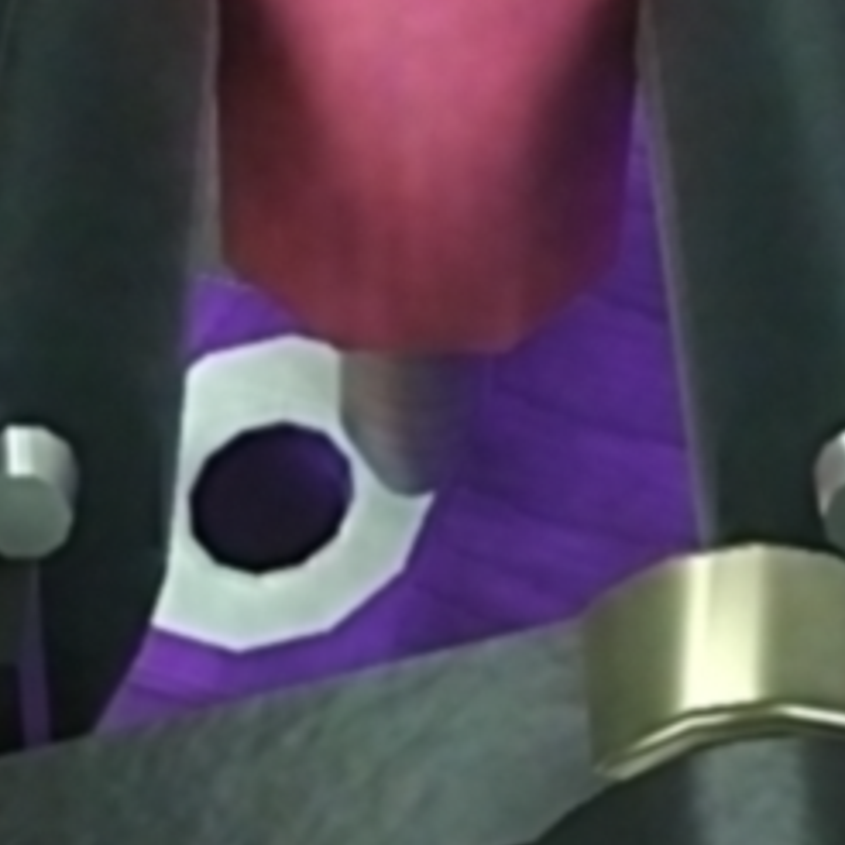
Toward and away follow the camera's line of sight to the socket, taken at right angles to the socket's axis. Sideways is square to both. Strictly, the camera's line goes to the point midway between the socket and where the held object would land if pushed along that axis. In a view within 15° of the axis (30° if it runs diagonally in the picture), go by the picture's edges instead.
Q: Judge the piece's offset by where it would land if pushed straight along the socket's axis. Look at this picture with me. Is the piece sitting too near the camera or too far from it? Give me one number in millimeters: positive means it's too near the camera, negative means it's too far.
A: +5.8 mm
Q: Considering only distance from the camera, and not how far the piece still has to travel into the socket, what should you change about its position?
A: Move it farther from the camera
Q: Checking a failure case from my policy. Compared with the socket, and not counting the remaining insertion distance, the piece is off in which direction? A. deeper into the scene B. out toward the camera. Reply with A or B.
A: B
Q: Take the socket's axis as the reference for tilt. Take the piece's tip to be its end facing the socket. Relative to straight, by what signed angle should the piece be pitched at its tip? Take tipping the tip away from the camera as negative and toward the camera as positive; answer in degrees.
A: -5°
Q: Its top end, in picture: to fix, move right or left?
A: left
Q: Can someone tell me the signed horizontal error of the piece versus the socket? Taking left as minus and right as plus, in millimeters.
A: +7.6 mm
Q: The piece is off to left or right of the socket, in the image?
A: Right
